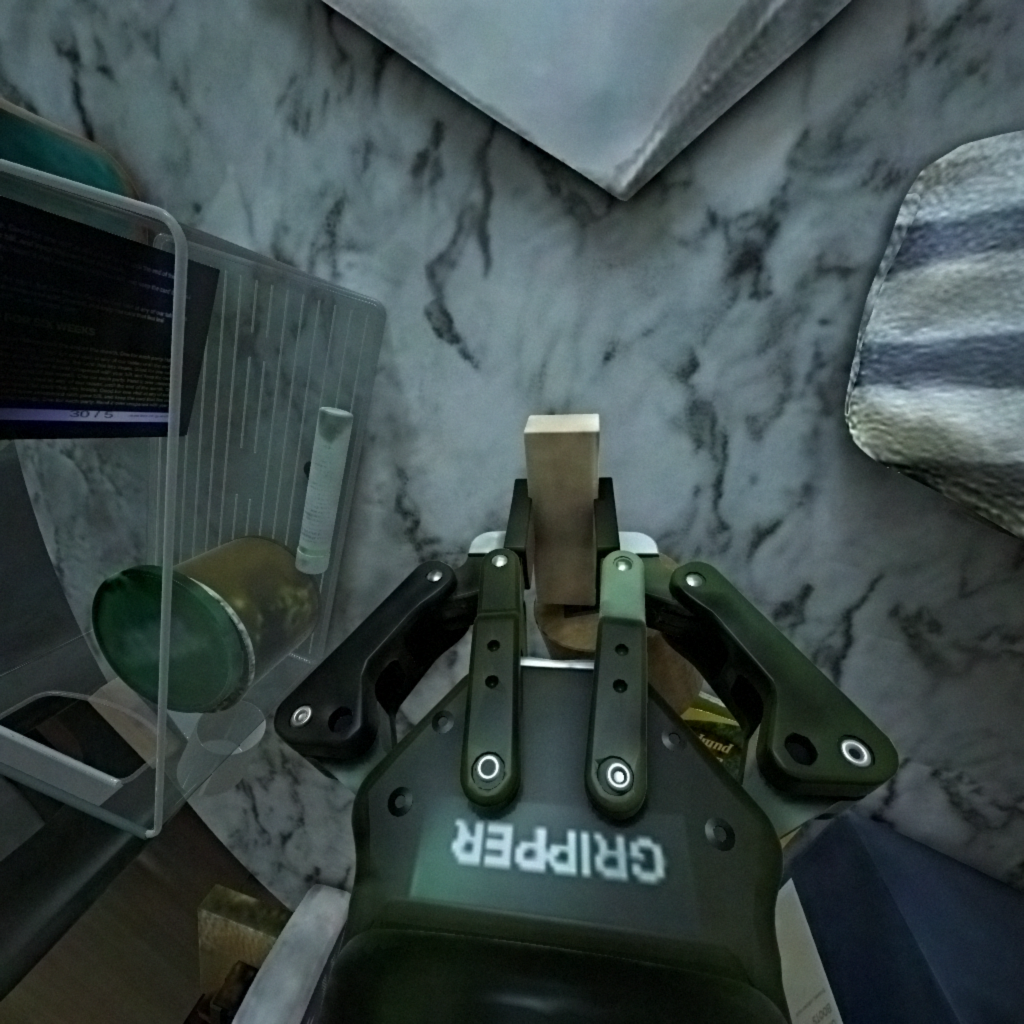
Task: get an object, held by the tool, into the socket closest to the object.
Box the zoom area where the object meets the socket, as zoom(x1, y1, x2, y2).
zoom(390, 410, 680, 700)
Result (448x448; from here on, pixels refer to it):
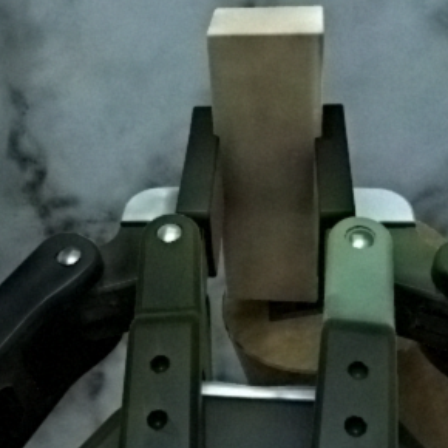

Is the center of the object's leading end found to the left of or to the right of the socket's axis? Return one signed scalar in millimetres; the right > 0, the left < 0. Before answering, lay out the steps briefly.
Leading end at (272,282), socket at (333,279)
Gap along the axis ≈ 5.8 mm
Pushed straight in, it lands at (278,297)
Its miss has a component of 58.4 px to the left
Scale that way ≈ 3.6 px/mm
Offset = 58.4 / 3.6 = 16.2 mm
=> -16.2

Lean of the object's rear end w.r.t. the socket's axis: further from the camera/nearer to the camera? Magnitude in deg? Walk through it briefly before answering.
If it were straight, the object would be seen about 52° from end-on
It's seen about 47° from end-on
Its rear end leans 52 - 47 = 5° nearer to the camera, so its leading end points further from the camera
=> 5° nearer

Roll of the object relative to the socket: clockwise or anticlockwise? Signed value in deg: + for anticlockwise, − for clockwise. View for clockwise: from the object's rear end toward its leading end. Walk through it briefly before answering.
Across its leading end, its midline runs from (228,280) to (317,283)
Matched to the socket, that would run from (228,281) to (317,282)
So it's rolled about 2° clockwise
=> -2

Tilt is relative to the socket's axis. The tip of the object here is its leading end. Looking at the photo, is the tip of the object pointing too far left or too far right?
It's pointing too far left.

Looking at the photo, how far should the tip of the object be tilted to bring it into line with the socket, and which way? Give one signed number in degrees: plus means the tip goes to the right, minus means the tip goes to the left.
14°
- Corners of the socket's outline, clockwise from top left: (282,266), (383,247), (393,295), (281,314)
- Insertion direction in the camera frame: [0.33, 0.84, 0.44]
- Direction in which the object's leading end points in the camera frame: [0.08, 0.84, 0.54]
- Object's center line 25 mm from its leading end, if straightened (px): (246,209)
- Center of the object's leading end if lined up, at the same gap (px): (329,263)
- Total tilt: 15°
